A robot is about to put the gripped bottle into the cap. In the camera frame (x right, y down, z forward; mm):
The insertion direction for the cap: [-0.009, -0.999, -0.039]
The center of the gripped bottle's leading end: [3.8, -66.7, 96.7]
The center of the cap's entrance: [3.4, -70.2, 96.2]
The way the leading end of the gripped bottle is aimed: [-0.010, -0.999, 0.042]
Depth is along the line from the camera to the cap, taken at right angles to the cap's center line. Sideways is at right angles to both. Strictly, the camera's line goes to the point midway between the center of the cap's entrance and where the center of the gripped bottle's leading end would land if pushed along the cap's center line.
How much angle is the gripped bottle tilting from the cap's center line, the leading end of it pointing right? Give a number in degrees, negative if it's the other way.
0
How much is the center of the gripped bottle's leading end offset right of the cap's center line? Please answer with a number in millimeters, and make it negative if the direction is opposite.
0.4
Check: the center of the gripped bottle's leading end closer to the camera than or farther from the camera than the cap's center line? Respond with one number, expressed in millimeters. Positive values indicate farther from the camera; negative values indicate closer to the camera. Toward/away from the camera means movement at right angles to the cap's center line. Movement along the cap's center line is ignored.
0.4
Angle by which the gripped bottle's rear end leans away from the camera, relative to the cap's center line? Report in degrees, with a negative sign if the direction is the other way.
-5
